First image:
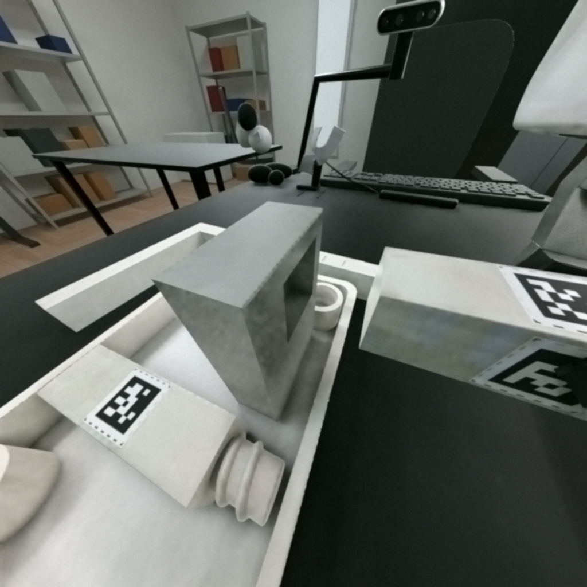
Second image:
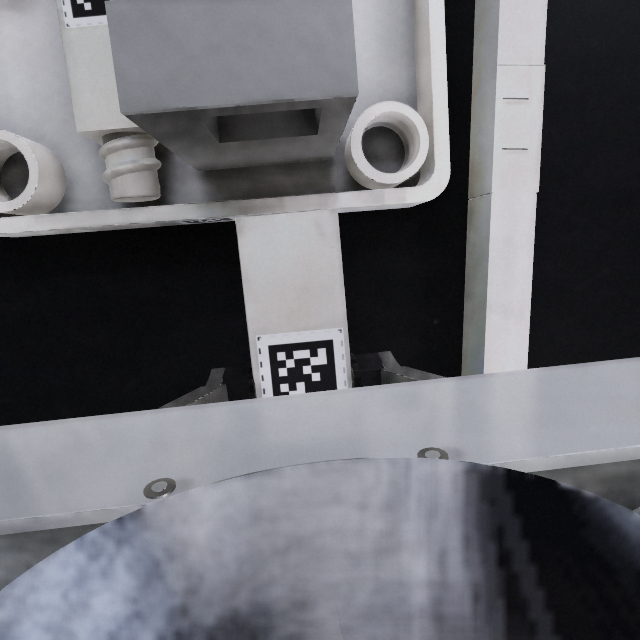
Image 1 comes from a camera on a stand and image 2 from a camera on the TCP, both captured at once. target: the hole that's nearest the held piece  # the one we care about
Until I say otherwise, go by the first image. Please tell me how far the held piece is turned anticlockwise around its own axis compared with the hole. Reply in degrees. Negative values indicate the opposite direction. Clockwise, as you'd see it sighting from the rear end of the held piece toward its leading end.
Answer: 0
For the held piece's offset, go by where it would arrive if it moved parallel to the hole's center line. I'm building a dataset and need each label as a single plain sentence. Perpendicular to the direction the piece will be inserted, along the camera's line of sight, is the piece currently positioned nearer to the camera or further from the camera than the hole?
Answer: It is positioned further from the camera.
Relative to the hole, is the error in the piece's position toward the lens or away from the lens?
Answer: Away from the lens
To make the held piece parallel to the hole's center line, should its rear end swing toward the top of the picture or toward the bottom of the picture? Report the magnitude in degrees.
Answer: Down, 1°
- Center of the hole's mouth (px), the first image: (301, 290)
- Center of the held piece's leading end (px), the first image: (372, 297)
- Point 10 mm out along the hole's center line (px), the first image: (324, 296)
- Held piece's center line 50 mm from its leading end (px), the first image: (536, 336)
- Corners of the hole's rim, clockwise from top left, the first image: (316, 236), (312, 293), (287, 343), (283, 284)
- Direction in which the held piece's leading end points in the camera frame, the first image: [-0.92, -0.24, 0.30]
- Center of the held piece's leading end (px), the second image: (287, 217)
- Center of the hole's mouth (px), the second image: (265, 127)
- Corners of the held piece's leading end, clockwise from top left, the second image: (234, 217), (337, 208), (331, 216), (245, 224)
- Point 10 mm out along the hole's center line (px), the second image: (268, 160)
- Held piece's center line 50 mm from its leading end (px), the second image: (302, 369)
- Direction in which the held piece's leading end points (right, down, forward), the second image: [-0.09, -0.99, -0.13]
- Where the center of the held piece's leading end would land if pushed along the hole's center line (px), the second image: (278, 124)
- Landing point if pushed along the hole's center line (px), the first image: (305, 281)
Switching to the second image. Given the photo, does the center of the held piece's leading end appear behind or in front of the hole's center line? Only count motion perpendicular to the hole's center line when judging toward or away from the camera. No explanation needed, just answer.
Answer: In front
